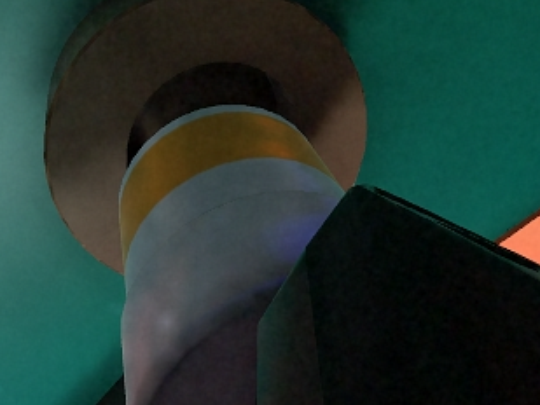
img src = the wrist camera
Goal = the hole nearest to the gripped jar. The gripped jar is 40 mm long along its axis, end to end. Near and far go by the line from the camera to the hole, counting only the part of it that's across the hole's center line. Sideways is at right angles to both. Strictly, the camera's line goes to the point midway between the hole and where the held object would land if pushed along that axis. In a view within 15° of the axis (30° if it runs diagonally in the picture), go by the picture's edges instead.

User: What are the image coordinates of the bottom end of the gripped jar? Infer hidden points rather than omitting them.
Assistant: (220, 193)

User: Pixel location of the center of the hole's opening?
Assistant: (218, 153)

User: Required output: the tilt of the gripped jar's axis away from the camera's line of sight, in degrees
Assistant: 36

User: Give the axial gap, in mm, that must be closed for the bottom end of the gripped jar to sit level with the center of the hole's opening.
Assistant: 14.8 mm

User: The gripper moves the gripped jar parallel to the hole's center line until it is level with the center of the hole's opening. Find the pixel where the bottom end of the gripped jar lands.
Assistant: (200, 156)

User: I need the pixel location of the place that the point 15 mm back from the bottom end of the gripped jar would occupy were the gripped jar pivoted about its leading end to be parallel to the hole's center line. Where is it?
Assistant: (246, 244)

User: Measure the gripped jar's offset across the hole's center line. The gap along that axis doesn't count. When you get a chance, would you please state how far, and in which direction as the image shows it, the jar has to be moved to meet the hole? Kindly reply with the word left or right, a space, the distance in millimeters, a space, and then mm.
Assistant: right 3.0 mm

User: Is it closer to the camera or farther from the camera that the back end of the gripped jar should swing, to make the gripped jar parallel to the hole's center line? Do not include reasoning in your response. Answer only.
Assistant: Closer

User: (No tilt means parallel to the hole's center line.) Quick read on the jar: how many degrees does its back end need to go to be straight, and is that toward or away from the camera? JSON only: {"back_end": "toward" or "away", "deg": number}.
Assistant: {"back_end": "toward", "deg": 5}

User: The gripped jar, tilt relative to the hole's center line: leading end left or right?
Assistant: Right

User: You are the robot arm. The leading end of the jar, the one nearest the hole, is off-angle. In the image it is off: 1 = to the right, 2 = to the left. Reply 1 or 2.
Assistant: 1

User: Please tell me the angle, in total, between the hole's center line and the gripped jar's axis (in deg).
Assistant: 7
